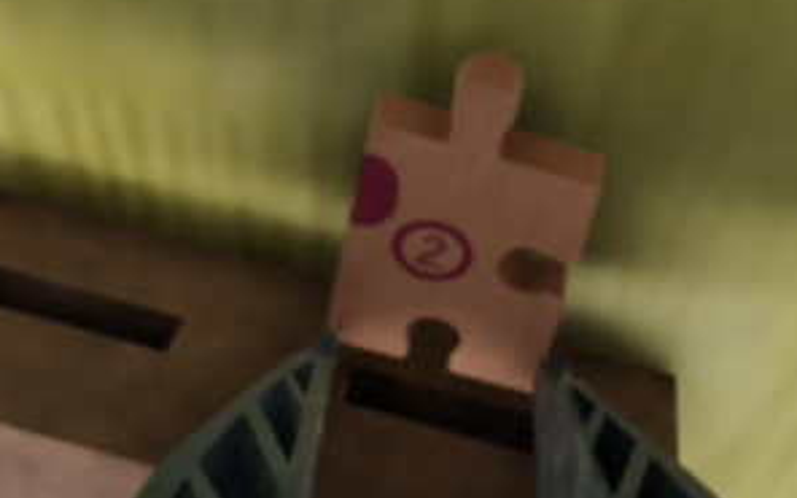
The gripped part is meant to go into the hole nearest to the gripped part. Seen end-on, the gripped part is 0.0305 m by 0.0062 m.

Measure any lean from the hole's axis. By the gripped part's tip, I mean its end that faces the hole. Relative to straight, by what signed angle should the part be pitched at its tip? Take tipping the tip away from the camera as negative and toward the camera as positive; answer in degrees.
+6°
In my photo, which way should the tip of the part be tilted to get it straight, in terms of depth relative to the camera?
Toward the camera
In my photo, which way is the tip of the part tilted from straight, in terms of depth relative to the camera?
Away from the camera
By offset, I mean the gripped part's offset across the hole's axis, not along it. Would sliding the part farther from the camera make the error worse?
Yes
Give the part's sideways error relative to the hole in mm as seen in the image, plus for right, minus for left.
-5.4 mm
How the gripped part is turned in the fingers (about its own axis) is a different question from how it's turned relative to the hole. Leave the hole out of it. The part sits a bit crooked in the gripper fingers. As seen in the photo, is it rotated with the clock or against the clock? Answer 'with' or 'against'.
with
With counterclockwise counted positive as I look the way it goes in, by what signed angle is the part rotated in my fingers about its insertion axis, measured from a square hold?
-8°
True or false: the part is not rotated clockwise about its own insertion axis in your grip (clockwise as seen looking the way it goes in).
False
